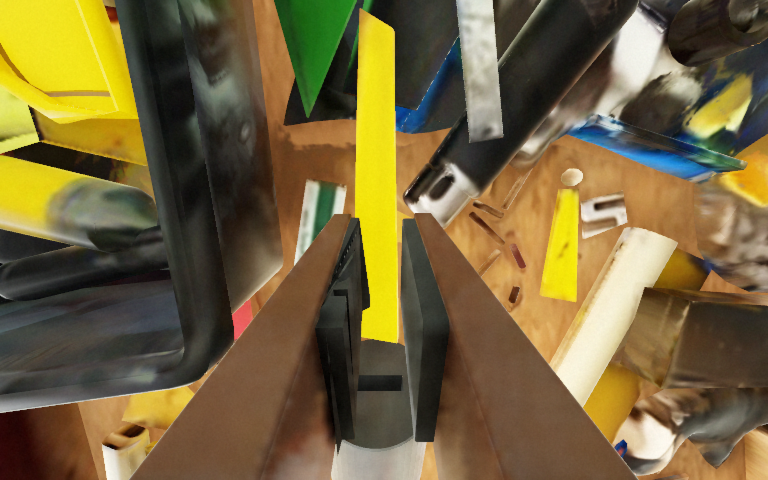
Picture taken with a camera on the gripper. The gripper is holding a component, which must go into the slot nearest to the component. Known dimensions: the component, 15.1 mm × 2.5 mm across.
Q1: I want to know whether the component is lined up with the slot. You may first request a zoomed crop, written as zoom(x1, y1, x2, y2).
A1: zoom(250, 180, 540, 470)
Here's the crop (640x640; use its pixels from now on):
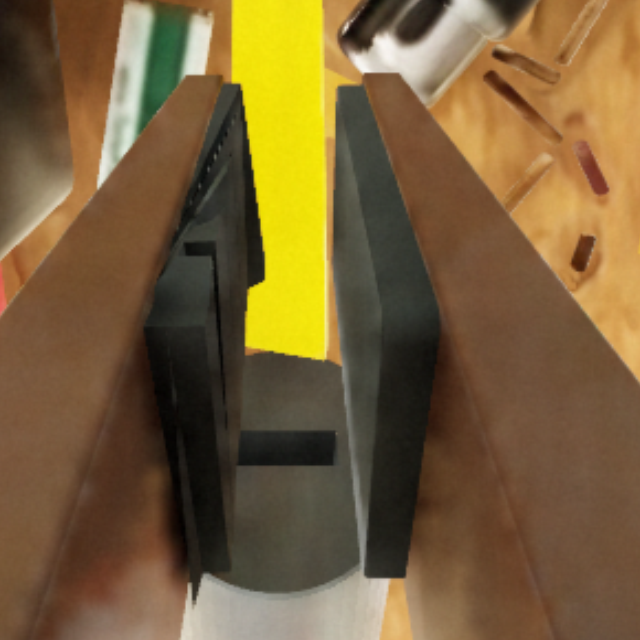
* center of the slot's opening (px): (279, 447)
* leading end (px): (277, 345)
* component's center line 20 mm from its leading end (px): (278, 238)
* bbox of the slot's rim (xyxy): [220, 430, 338, 465]
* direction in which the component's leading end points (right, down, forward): [-0.02, 0.90, 0.43]
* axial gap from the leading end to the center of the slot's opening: 18 mm
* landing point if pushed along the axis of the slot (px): (277, 422)

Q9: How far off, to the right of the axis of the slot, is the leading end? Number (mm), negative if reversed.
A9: 0

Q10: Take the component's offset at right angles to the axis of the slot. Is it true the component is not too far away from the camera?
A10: No

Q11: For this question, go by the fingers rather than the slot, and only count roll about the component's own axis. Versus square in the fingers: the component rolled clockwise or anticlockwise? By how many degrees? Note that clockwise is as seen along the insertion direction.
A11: 11° clockwise

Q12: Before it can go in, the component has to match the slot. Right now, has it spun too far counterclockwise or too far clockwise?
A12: clockwise
